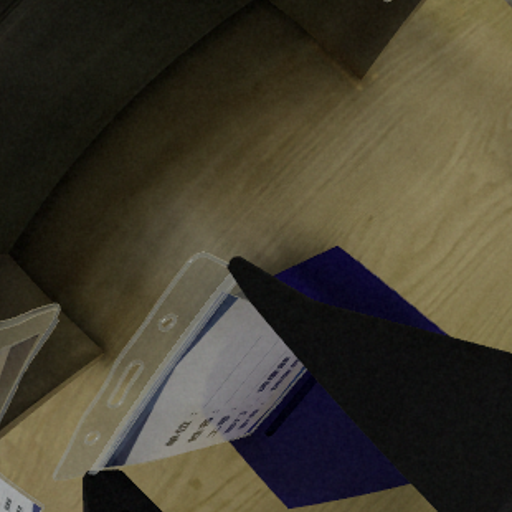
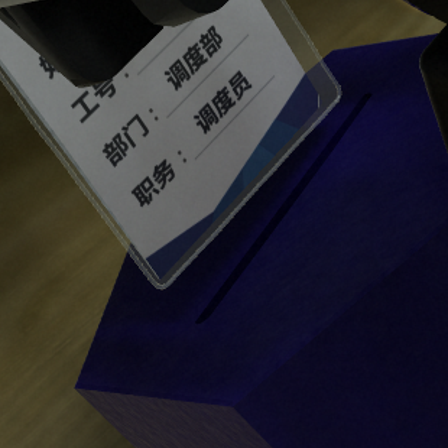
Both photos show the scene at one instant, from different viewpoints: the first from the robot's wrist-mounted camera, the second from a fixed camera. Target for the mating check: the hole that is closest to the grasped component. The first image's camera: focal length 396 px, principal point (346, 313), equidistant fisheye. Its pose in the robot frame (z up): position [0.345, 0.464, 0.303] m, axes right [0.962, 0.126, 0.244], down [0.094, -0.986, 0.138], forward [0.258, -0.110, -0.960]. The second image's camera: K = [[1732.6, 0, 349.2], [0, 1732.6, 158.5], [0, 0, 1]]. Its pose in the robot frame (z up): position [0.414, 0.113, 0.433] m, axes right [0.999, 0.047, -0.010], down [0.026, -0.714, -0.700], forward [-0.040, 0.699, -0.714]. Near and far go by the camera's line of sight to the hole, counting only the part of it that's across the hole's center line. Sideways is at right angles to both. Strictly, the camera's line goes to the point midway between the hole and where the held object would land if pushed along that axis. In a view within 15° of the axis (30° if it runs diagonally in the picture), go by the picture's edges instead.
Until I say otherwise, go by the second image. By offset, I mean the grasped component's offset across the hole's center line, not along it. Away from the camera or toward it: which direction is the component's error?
Away from the camera.
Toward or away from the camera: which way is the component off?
Away from the camera
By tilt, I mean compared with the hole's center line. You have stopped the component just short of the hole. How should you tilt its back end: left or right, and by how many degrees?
Left, 7°
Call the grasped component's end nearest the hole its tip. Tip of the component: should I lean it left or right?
Right.
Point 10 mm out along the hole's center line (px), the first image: (301, 383)
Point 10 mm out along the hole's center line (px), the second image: (263, 176)
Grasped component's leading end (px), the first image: (296, 382)
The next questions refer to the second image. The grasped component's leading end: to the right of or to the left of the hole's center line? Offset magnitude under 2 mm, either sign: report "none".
Left
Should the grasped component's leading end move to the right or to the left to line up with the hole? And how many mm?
Right, 3.9 mm
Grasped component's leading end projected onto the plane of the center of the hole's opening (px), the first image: (302, 381)
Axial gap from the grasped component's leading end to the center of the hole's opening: 7.1 mm
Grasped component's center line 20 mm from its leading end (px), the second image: (215, 130)
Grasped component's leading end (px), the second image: (257, 192)
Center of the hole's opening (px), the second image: (288, 203)
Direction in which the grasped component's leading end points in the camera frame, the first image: [0.24, 0.15, 0.96]
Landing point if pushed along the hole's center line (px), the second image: (274, 211)
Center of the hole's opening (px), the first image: (310, 382)
